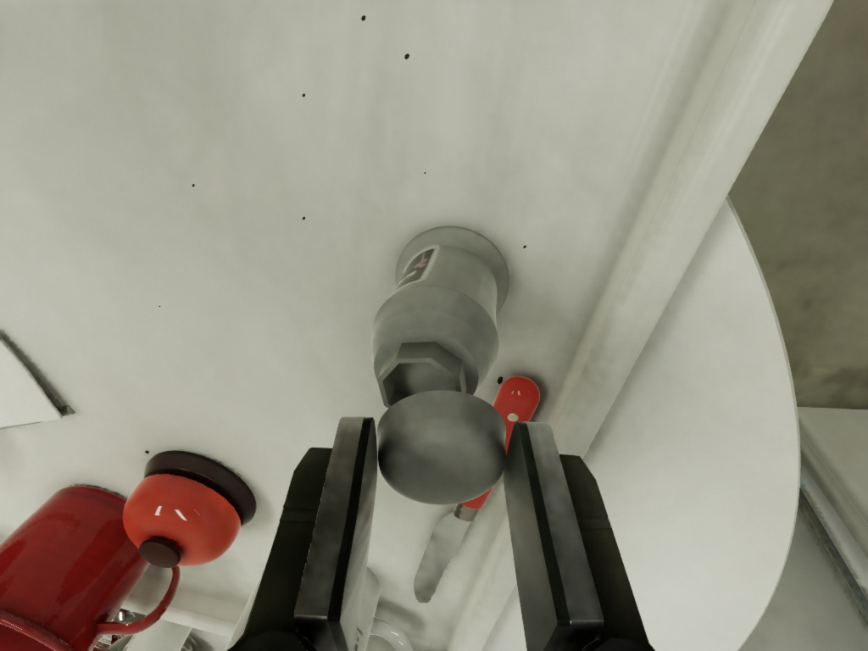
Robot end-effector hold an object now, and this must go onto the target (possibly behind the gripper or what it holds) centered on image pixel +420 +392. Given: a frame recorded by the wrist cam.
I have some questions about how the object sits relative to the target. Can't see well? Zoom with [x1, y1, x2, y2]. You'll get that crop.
[320, 330, 580, 590]
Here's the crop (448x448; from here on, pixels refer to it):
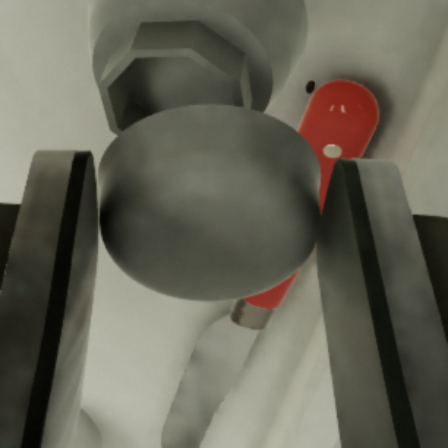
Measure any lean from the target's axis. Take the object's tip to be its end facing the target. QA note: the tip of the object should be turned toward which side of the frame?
Right
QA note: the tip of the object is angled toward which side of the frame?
Left
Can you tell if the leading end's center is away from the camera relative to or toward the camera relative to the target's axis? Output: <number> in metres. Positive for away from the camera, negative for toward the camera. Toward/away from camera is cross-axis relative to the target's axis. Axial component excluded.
-0.0032
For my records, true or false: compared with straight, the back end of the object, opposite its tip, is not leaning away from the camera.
False
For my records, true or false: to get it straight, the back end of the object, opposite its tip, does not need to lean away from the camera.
True
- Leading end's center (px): (209, 183)
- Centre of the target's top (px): (172, 107)
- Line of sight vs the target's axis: 42°
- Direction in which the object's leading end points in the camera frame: [0.00, -0.60, 0.80]
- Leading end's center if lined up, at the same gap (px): (150, 185)
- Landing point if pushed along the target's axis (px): (224, 104)
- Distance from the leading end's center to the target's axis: 0.0083 m
